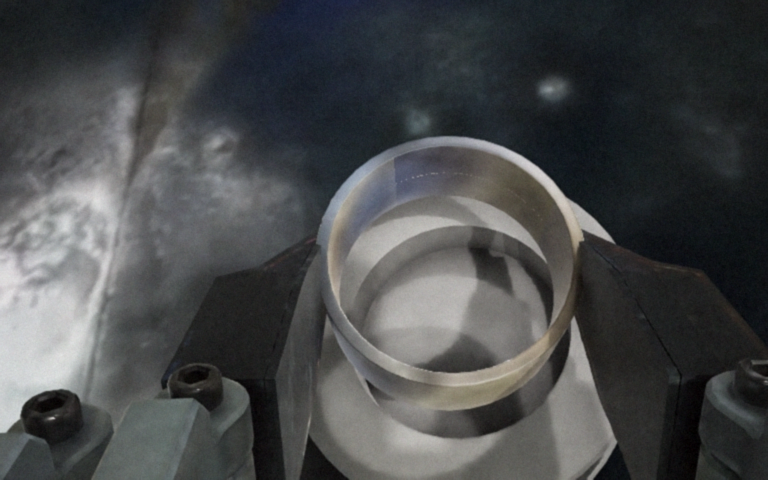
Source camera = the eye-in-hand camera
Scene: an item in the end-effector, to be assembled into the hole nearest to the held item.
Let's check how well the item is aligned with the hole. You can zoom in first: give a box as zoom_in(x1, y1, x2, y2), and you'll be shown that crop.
zoom_in(250, 60, 670, 480)
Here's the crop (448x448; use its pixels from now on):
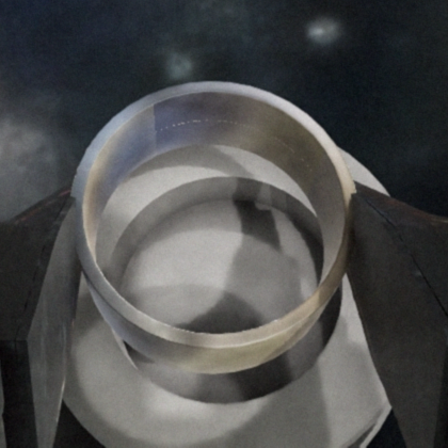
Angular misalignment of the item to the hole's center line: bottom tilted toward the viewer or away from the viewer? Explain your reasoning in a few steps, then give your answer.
Bottom at (208, 247)
10 mm back along its center line: (210, 226)
If it were straight, that would be at (201, 225)
The difference has a component of 4.2 px toward the viewer
At about 5.65 px/mm, that's 4.2 / 5.65 = 0.7 mm
Its upper end leans asin(0.7 / 10) = 4° that way, so its bottom points away from the viewer
Answer: Away
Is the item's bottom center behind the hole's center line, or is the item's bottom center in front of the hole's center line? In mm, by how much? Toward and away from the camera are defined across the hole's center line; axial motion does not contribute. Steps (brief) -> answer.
Bottom at (208, 247), hole at (220, 283)
Gap along the axis ≈ 18.3 mm
Pushed straight in, it lands at (220, 281)
Its miss has a component of 2.2 px away from the viewer
Scale that way ≈ 4.91 px/mm
Offset = 2.2 / 4.91 = 0.4 mm
Answer: 0.4 mm behind
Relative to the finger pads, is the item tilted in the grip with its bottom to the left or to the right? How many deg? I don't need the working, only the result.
0°
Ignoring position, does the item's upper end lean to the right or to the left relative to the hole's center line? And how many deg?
8° right
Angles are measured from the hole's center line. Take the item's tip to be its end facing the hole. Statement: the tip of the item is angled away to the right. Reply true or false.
false
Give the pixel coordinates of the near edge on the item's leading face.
(248, 369)
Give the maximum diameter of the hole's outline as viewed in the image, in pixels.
238
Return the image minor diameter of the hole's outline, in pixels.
225
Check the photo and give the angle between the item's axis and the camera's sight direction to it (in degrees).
19
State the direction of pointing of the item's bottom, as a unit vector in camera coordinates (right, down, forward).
[0.04, 0.39, 0.92]
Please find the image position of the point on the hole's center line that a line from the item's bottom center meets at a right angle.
(209, 249)
